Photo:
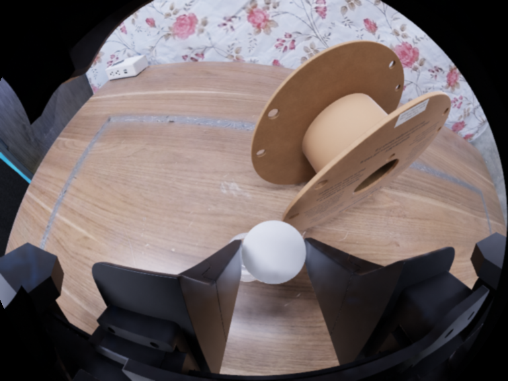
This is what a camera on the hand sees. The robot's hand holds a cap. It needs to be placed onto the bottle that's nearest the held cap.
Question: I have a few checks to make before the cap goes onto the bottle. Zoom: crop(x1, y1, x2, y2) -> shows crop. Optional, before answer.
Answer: crop(200, 180, 350, 330)
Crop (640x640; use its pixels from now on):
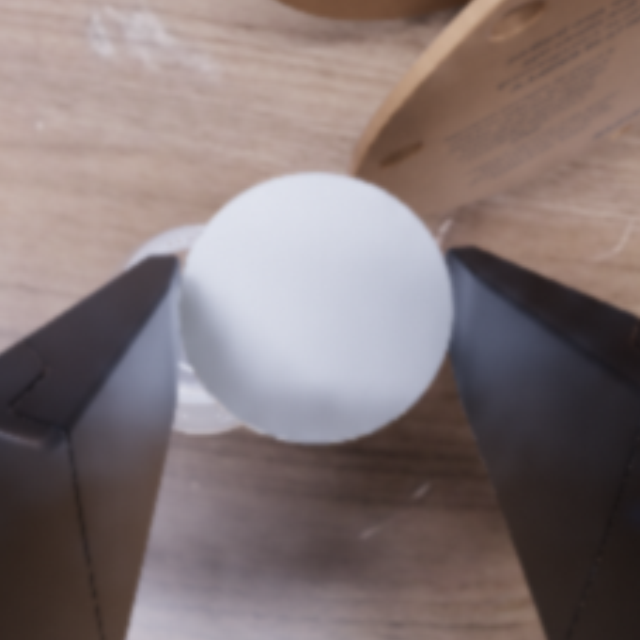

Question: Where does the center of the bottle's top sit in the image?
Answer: (200, 305)

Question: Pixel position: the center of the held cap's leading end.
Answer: (305, 320)

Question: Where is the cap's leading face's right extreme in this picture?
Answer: (424, 316)

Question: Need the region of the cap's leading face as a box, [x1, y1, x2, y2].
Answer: [182, 203, 424, 440]

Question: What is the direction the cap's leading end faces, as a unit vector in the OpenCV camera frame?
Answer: [-0.01, 0.44, 0.90]

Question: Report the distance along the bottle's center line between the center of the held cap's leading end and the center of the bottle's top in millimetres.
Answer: Hard to tell when looking along the axis: about 11 to 27 mm. A side view would help.

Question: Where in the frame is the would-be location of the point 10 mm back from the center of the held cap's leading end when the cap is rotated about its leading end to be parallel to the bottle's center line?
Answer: (313, 309)

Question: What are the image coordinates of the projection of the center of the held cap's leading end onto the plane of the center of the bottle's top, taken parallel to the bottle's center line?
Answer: (289, 341)

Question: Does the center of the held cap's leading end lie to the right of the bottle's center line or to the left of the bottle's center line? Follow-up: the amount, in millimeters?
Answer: 16 mm right

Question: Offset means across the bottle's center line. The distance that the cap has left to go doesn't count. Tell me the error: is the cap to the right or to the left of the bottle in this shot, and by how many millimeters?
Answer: To the right, 16 millimeters

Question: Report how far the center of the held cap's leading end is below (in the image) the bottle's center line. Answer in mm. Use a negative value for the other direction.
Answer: 7

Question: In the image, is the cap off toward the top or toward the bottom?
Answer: Bottom
